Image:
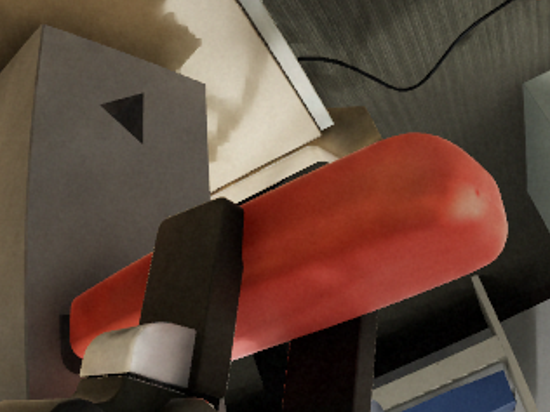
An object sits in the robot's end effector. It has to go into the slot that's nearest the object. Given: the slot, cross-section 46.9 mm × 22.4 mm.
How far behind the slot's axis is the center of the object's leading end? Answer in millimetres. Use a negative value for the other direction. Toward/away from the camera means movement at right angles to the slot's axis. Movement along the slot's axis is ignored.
-0.1

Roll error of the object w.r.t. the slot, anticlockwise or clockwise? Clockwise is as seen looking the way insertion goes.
clockwise

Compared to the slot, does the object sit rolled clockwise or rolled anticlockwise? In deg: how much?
clockwise, 7.7°

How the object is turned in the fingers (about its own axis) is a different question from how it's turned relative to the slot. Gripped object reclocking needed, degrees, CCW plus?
-7.4°

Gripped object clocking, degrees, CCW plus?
+7.4°

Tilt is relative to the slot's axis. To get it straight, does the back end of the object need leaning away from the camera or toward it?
Toward the camera

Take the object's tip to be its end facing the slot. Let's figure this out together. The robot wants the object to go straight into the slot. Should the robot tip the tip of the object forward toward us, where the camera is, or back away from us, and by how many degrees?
Back away from us, 2.5 degrees.

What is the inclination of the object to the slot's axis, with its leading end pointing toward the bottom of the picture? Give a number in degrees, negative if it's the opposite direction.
6.6
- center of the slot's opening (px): [132, 338]
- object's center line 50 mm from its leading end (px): [260, 283]
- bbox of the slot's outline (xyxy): [59, 296, 196, 377]
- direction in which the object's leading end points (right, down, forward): [-0.75, 0.30, 0.58]
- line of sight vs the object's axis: 37.3°
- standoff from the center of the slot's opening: 2.0 mm
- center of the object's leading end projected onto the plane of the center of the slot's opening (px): [132, 339]
